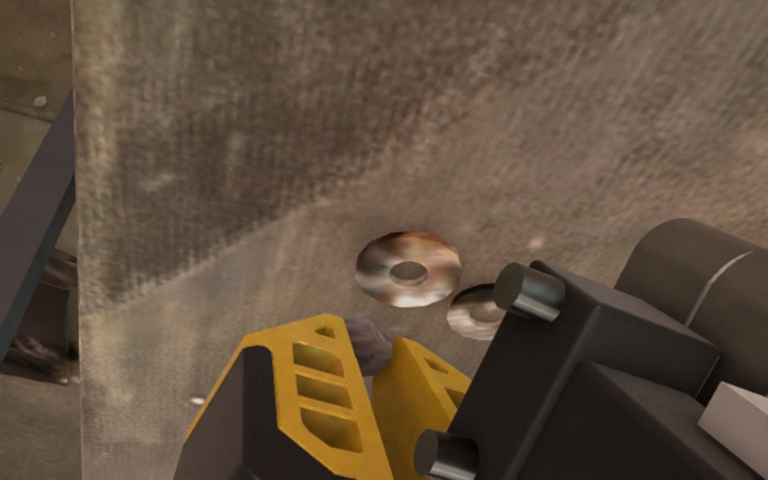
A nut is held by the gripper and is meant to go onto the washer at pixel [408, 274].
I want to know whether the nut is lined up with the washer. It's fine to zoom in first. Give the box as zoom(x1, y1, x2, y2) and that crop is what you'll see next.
zoom(230, 140, 540, 450)
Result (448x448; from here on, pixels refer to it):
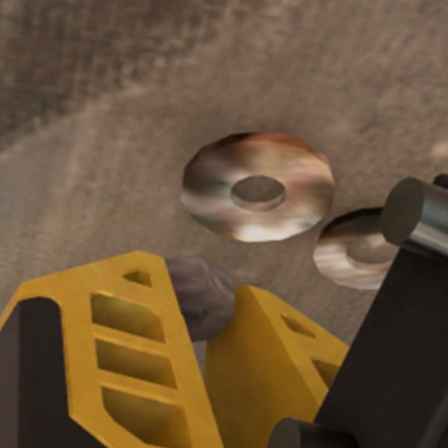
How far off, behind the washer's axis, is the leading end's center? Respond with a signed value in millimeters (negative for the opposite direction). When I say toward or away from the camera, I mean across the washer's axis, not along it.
-0.4
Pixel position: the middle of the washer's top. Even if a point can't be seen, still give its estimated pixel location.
(258, 194)
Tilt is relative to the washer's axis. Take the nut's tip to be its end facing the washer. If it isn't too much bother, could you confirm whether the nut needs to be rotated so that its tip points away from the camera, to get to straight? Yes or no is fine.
No
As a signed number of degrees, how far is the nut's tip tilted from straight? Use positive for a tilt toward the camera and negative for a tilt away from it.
-4.7°
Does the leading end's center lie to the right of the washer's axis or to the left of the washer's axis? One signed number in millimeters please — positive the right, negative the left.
-13.7
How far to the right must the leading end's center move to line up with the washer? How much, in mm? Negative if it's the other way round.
13.7
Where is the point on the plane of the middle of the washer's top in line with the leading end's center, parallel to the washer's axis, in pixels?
(186, 193)
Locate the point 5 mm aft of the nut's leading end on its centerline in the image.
(183, 308)
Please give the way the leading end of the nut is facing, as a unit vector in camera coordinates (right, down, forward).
[-0.05, -0.68, 0.74]
